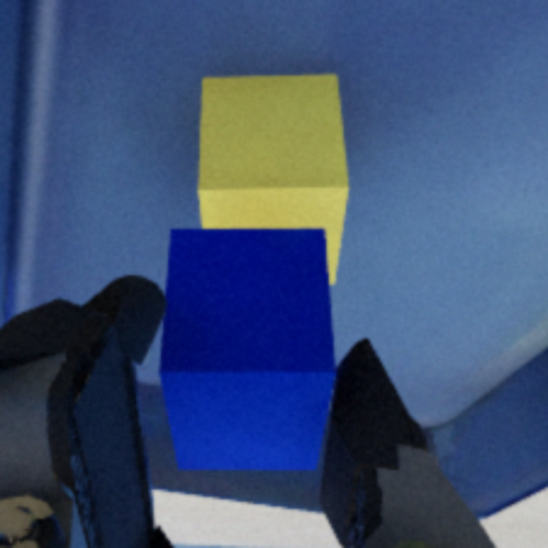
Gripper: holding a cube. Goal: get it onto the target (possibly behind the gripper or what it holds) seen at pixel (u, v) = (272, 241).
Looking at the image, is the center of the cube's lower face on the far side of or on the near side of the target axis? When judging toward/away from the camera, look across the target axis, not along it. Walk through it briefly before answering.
Leading end at [247, 293], target at [272, 241]
Gap along the axis ≈ 10.4 mm
Pushed straight on, it lands at [247, 252]
Its miss has a component of 10.4 px to the far side
Scale that way ≈ 3.34 px/mm
Offset = 10.4 / 3.34 = 3.1 mm
So: Far side

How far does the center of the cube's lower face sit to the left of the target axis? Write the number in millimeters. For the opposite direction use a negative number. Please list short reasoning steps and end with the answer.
Leading end at [247, 293], target at [272, 241]
Gap along the axis ≈ 10.4 mm
Pushed straight on, it lands at [247, 252]
Its miss has a component of 24.4 px left
Scale that way ≈ 4.95 px/mm
Offset = 24.4 / 4.95 = 4.9 mm
So: 4.9

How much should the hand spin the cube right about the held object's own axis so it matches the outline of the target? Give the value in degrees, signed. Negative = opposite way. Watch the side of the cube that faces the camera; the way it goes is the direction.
-1

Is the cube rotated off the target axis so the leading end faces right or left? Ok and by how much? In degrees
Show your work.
Leading end at [247, 293]
30 mm back along its center line: [247, 427]
If it were straight, that would be at [246, 429]
The difference has a component of 0.5 px right
At about 5.7 px/mm, that's 0.5 / 5.7 = 0.1 mm
Its rear end leans asin(0.1 / 30) = 0° that way
So: 0°

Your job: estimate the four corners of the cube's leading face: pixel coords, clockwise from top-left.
[170, 229], [325, 227], [309, 344], [185, 344]

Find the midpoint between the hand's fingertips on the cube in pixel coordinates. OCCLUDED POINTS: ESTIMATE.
[246, 373]

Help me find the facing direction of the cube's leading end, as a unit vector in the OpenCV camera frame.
[0.03, -0.86, 0.51]

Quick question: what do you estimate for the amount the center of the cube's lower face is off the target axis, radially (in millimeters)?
5.8 mm
